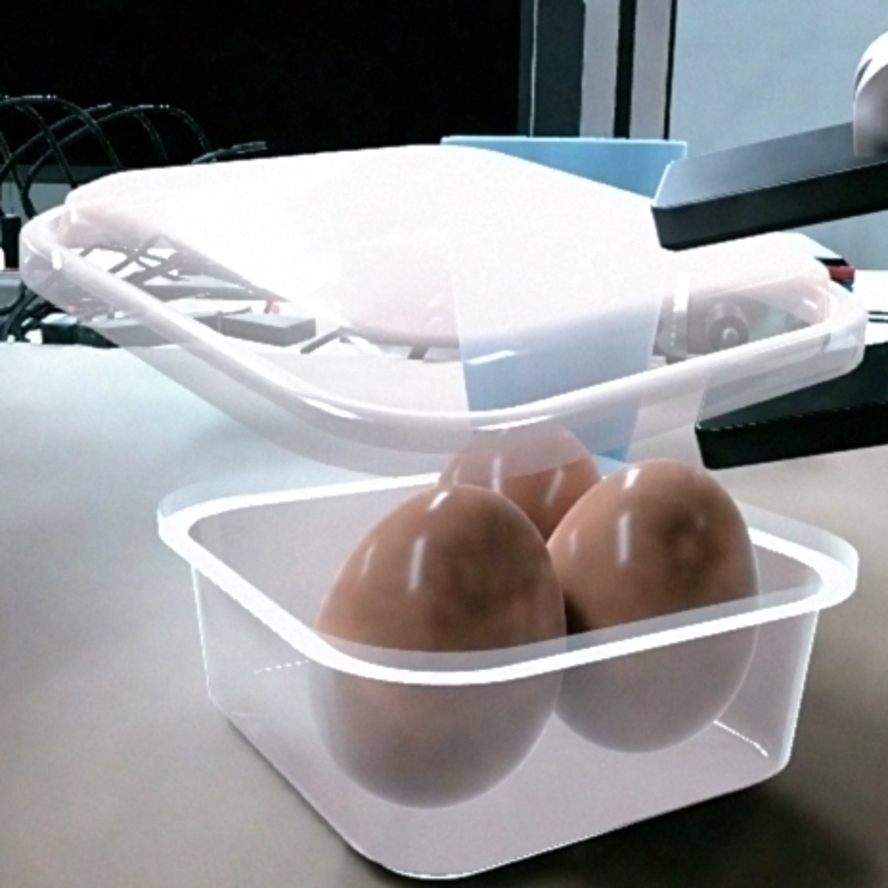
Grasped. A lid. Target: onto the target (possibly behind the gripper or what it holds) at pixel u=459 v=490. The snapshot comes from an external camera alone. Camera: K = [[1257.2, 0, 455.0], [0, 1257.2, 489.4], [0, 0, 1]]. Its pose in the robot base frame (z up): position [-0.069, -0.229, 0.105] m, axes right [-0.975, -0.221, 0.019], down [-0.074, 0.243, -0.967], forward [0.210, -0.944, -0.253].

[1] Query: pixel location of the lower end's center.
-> (439, 298)

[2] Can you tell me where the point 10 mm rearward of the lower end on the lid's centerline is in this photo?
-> (444, 232)

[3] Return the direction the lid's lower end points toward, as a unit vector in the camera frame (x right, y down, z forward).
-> [-0.08, 0.89, 0.44]

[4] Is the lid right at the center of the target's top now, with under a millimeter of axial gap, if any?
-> no

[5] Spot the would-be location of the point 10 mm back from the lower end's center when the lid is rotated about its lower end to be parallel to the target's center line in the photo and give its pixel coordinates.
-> (440, 230)

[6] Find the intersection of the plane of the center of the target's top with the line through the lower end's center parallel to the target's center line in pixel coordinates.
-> (436, 495)

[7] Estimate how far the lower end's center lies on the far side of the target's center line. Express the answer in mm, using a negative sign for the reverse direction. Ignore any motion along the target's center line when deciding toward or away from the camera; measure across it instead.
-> -3.5

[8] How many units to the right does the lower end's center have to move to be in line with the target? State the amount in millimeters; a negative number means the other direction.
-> +3.6

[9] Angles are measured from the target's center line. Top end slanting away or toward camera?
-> toward

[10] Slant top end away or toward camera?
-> away

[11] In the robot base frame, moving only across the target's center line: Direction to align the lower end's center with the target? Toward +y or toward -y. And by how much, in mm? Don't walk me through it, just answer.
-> -y, 4.2 mm

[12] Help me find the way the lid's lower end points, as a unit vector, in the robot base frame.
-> [0.11, -0.18, -0.98]

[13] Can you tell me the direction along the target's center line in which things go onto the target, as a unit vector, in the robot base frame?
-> [0.00, 0.00, -1.00]
